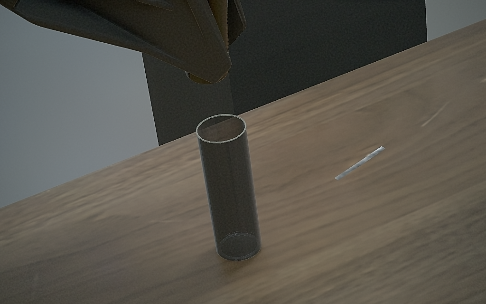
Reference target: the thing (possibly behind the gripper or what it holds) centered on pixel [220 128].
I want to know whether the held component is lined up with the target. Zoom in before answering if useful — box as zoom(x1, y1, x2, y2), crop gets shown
zoom(140, 0, 290, 150)
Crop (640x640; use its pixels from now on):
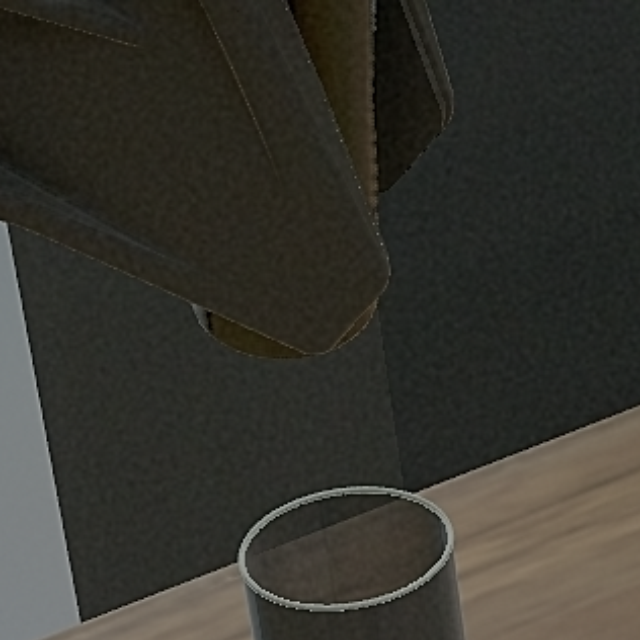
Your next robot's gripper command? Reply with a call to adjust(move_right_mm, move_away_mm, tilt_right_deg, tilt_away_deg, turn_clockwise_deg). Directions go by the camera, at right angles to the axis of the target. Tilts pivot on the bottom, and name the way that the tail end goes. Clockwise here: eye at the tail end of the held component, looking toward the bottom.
adjust(1.9, 0.1, -5, 13, 0)
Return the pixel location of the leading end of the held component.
[284, 297]
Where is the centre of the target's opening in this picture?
[345, 546]
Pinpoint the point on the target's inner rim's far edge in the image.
[336, 491]
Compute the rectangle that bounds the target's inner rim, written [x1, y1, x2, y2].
[244, 489, 447, 603]
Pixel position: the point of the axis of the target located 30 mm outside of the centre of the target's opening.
[300, 251]
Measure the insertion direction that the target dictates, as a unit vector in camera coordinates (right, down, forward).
[0.12, 0.82, 0.56]
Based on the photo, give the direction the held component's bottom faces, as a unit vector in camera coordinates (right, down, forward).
[0.00, 0.68, 0.73]
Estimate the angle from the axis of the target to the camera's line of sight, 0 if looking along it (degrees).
57
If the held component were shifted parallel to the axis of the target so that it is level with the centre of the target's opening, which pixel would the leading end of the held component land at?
[323, 550]
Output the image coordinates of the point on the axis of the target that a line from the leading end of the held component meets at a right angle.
[306, 293]
